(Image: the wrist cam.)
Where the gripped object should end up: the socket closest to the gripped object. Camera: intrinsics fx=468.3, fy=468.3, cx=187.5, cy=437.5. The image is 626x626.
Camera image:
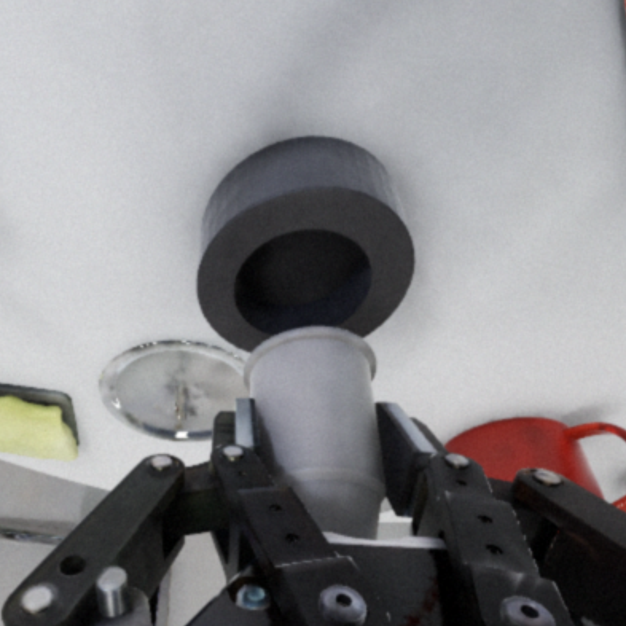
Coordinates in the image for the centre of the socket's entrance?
(300, 289)

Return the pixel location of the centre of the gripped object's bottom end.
(307, 369)

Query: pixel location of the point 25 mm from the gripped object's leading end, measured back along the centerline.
(312, 427)

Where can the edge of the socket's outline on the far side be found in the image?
(305, 336)

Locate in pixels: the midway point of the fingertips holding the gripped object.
(308, 423)

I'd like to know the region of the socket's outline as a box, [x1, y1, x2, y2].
[233, 229, 371, 337]

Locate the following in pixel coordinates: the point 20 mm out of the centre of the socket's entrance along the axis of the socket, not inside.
(304, 328)

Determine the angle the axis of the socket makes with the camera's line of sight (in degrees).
41

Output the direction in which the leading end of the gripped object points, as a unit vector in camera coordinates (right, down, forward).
[0.07, -0.85, 0.52]

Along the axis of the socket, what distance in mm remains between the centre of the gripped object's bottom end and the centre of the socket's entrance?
27.8 mm

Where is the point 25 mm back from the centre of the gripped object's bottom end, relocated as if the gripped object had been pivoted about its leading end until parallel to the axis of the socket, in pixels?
(312, 426)

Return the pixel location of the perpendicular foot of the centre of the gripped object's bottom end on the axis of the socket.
(306, 345)

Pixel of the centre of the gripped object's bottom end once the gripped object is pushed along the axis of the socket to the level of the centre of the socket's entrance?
(302, 315)

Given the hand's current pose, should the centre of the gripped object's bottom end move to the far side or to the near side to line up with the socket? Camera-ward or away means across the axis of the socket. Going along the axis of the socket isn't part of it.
Near side

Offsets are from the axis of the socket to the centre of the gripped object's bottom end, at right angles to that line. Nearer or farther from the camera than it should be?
farther

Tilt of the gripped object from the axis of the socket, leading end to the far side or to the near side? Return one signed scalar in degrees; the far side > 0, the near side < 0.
-1
